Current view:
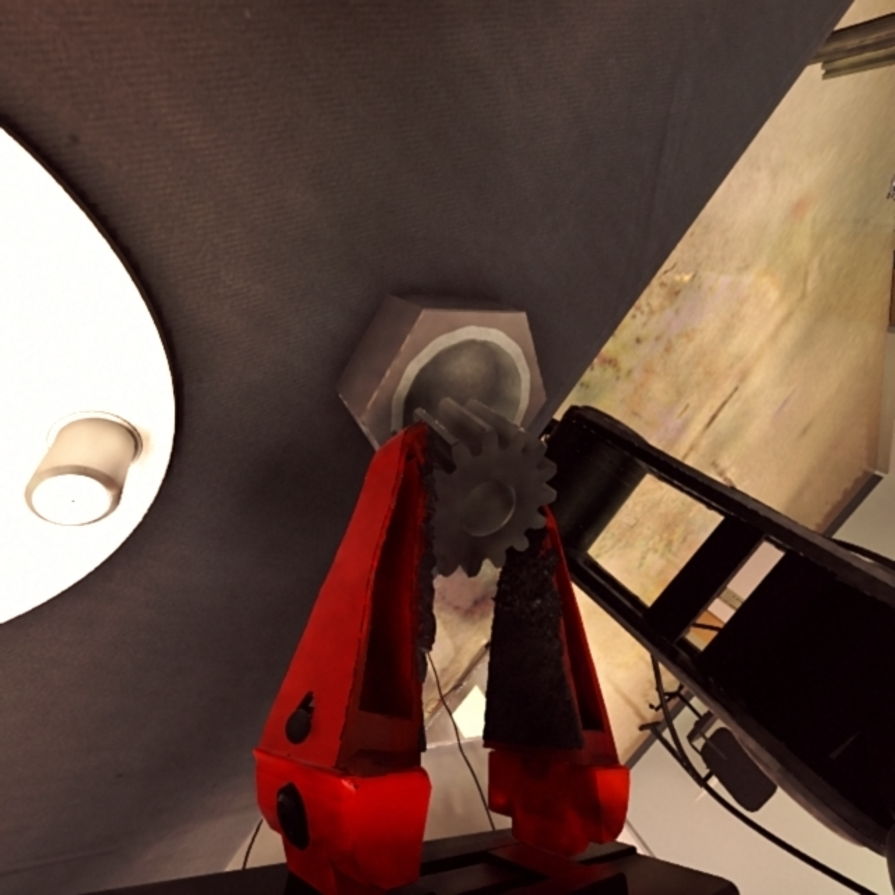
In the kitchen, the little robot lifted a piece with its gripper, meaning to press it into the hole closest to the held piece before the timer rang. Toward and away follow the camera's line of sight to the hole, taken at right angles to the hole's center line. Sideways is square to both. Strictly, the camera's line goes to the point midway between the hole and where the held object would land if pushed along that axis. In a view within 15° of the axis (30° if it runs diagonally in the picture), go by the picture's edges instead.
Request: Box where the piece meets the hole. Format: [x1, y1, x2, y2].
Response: [280, 210, 620, 550]
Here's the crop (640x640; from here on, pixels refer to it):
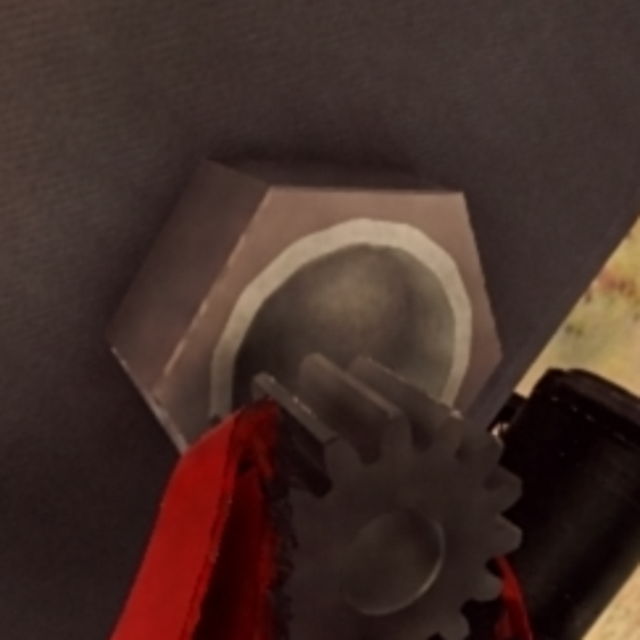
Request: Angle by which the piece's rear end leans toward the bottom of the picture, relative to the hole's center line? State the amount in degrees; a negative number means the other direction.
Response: 0
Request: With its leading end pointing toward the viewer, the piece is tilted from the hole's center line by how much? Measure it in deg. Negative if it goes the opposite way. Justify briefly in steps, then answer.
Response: If it were straight, the piece would be seen about 43° from end-on
It's seen about 36° from end-on
Its rear end leans 43 - 36 = 7° toward the viewer, so its leading end points away from the viewer
So: -7
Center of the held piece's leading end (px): (314, 481)
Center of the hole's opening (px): (350, 374)
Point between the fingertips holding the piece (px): (354, 487)
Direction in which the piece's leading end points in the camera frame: [-0.41, -0.39, 0.83]
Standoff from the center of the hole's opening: 9.9 mm
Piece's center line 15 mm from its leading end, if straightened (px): (365, 531)
